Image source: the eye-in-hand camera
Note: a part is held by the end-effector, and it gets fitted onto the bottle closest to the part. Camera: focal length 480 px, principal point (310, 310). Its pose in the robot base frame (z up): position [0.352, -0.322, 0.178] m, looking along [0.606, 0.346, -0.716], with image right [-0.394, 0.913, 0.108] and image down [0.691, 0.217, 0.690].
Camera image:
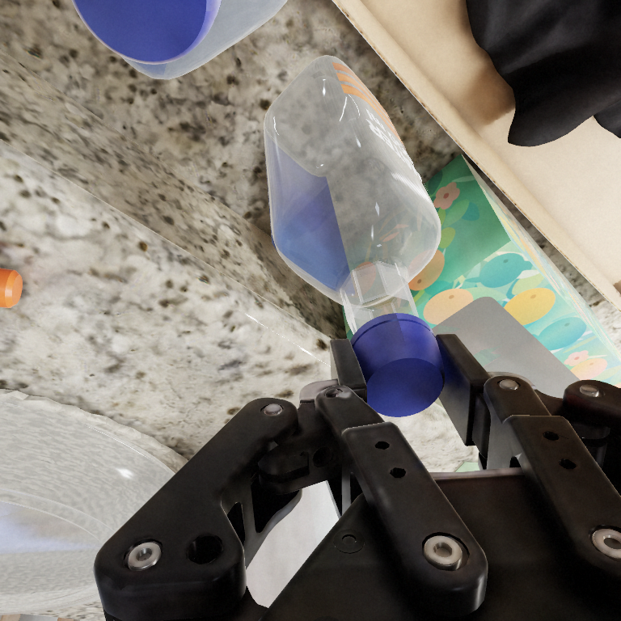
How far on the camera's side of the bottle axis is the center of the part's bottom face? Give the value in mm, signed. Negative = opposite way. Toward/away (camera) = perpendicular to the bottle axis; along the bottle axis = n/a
-8.6
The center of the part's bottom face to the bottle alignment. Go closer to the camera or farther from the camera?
closer
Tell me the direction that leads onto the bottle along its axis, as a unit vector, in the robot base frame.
[0.00, 0.00, -1.00]
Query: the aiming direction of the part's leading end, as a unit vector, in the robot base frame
[0.17, 0.12, -0.98]
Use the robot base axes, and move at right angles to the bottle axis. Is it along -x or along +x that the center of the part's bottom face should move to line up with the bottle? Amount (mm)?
-x, 6.7 mm
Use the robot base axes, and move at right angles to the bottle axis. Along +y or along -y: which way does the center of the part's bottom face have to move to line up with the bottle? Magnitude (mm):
-y, 5.3 mm
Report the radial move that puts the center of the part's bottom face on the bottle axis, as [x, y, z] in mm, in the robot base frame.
[-6.7, -5.3, 0.0]
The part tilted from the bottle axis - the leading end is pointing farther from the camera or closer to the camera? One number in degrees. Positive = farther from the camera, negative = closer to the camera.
12
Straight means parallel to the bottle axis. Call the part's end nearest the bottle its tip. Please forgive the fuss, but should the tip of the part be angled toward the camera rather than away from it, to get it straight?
Yes
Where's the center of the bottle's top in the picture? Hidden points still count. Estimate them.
(383, 319)
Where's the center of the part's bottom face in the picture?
(390, 348)
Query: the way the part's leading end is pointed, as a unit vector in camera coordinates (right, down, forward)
[-0.06, -0.53, 0.85]
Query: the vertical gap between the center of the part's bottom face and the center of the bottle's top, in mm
7.0 mm
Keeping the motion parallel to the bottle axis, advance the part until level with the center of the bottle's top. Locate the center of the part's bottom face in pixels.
(386, 334)
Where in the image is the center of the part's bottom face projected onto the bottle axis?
(387, 333)
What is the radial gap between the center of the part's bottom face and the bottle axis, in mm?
8.6 mm
